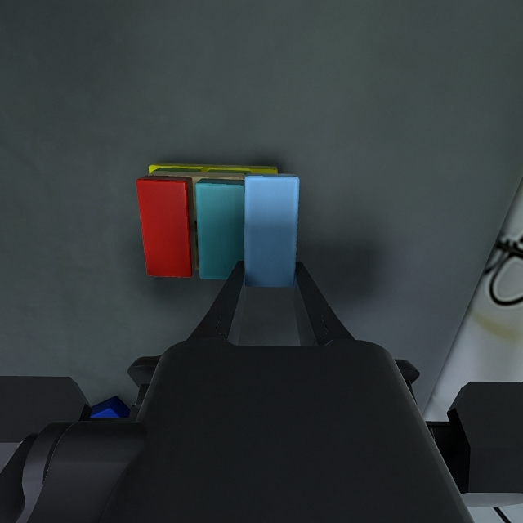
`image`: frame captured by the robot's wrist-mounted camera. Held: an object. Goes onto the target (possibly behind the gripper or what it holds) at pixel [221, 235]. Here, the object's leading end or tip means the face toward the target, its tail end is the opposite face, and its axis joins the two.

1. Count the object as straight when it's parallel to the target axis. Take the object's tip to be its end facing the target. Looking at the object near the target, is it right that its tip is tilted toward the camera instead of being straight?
No
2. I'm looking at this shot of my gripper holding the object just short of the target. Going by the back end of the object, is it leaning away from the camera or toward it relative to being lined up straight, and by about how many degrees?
Toward the camera, 4°
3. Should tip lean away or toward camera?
toward
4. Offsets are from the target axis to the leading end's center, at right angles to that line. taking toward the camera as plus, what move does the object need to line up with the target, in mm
-10 mm
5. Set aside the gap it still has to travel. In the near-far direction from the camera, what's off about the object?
It's too near the camera.
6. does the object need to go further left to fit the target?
yes
